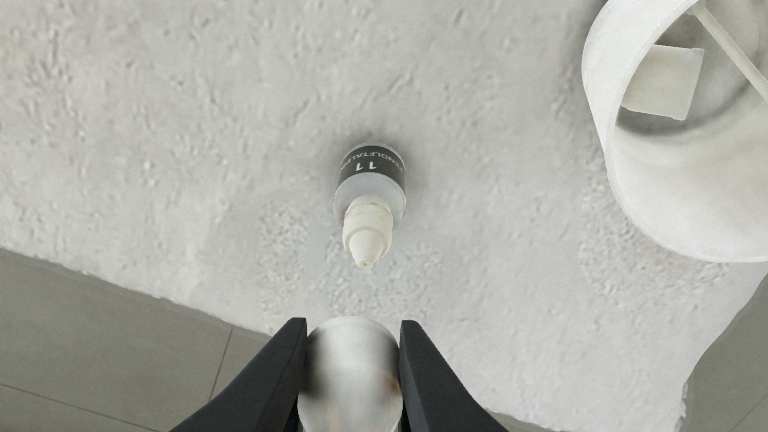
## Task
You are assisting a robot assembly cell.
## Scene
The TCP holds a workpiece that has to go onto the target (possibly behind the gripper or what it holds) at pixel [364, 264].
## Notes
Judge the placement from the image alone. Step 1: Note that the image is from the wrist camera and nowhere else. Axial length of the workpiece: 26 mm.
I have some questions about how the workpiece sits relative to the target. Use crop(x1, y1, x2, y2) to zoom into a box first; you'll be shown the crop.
crop(230, 162, 500, 432)
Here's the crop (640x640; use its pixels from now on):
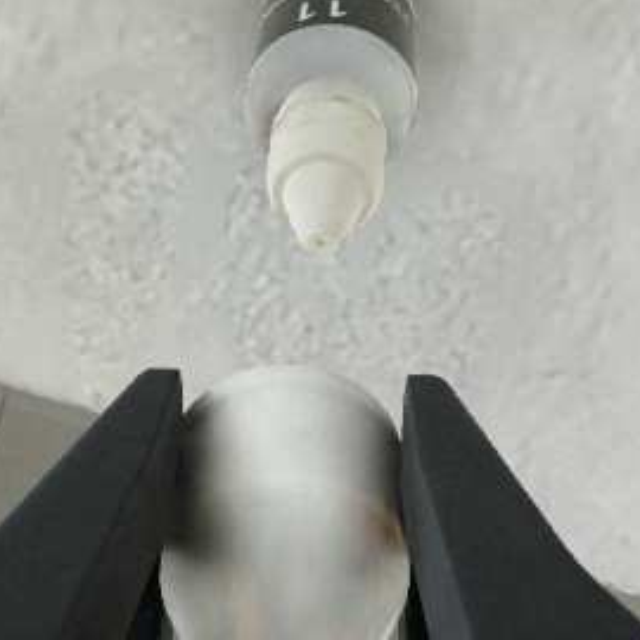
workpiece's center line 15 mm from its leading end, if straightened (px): (265, 601)
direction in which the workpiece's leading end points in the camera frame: [-0.05, -0.40, 0.91]
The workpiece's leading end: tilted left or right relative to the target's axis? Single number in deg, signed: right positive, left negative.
-5
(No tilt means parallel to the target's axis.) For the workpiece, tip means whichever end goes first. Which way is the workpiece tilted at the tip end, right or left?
Left
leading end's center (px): (286, 459)
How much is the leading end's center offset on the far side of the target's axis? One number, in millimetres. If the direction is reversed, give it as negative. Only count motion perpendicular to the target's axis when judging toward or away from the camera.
-2.4
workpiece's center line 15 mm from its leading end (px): (285, 586)
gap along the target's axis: 35.5 mm
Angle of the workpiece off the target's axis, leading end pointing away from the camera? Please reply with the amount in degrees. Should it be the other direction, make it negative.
7
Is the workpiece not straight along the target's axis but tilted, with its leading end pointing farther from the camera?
yes
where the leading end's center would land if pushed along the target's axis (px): (320, 225)
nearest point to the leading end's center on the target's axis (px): (284, 480)
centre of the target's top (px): (318, 243)
